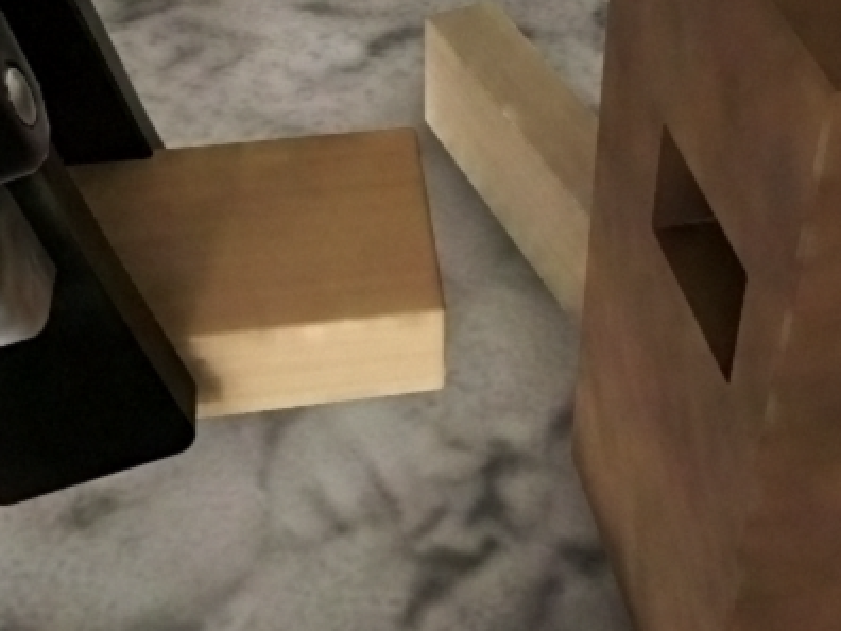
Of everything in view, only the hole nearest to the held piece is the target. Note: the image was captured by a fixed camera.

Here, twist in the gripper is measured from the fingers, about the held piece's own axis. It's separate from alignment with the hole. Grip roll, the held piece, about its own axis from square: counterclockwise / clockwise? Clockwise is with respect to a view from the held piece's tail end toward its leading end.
clockwise
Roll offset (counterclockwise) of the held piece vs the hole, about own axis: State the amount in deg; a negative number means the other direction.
-11.0
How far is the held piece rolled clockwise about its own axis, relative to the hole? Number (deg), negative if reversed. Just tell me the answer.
11.0
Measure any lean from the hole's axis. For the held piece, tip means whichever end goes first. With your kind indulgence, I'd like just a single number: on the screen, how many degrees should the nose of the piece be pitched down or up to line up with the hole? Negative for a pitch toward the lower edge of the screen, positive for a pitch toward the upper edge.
+2.1°
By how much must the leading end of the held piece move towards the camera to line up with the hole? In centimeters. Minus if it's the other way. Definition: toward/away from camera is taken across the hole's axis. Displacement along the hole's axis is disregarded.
0.6
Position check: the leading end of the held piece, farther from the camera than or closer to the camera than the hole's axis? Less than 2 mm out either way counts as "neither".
farther
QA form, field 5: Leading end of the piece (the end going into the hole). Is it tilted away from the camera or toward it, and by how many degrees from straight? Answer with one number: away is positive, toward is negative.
-3.7°
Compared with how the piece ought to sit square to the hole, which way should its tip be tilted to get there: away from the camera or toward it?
Away from the camera
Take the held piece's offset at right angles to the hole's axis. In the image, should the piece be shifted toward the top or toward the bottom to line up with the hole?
Toward the bottom
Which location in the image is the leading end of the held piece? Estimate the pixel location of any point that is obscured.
[430, 255]
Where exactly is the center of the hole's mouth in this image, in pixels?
[695, 249]
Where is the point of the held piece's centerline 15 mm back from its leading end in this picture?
[290, 269]
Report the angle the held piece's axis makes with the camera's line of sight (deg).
85.2
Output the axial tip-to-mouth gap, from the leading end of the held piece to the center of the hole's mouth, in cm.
2.8
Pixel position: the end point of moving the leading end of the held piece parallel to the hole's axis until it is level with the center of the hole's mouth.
[674, 220]
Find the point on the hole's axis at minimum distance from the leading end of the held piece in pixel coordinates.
[443, 286]
